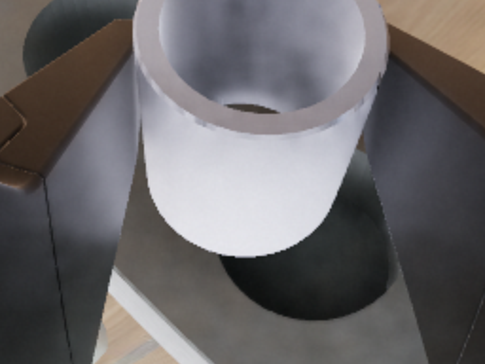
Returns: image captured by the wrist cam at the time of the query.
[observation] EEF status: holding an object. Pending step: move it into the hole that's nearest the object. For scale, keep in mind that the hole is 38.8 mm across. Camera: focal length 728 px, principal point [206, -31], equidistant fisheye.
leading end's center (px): [243, 167]
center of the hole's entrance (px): [313, 225]
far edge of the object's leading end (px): [256, 89]
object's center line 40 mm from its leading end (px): [262, 27]
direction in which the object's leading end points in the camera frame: [-0.02, 0.67, 0.74]
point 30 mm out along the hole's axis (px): [331, 157]
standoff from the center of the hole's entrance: 19 mm
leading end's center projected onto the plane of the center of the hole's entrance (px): [242, 209]
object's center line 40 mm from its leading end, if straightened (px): [245, 32]
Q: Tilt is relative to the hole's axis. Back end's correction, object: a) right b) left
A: b
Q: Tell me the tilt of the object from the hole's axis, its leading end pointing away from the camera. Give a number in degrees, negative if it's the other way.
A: -1
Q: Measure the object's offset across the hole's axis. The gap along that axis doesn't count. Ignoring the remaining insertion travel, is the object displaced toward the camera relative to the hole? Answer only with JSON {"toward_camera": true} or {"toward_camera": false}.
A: {"toward_camera": false}
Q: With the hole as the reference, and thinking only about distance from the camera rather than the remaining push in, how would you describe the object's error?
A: Further from the camera than the target
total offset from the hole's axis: 14 mm
